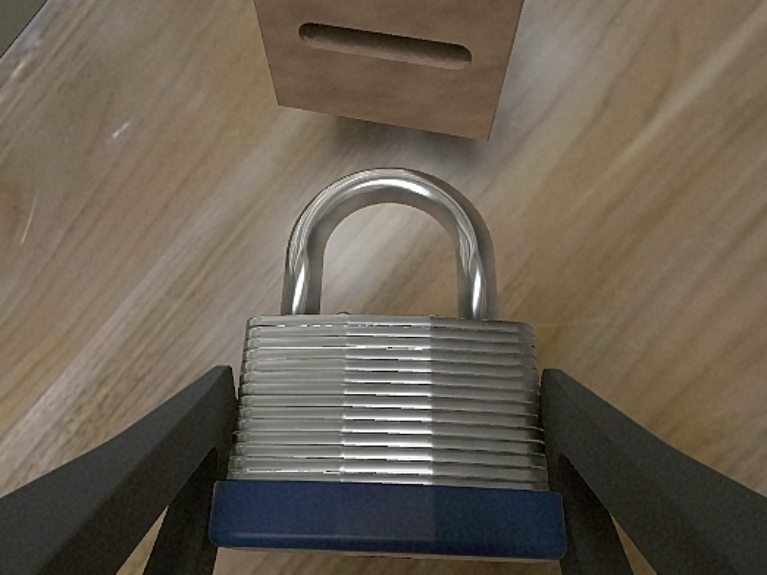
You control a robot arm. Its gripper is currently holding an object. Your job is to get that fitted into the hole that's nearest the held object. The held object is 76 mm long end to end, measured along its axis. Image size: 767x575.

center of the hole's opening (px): (383, 46)
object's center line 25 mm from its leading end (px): (389, 274)
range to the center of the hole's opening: 16.2 cm
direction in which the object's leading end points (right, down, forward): [0.04, -0.89, 0.46]
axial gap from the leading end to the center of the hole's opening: 34.5 mm
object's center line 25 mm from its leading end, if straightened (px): (365, 273)
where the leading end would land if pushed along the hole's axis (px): (420, 50)
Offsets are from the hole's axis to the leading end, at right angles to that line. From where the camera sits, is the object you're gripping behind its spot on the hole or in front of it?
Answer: In front
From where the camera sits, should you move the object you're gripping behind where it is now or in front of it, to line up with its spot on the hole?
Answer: Behind
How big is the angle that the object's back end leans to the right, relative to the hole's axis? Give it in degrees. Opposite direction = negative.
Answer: 10.8
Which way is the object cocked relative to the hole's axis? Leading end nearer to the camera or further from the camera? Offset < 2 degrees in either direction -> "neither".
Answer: further
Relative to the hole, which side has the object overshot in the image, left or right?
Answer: Right
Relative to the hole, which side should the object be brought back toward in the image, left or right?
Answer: Left
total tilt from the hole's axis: 11.3 degrees
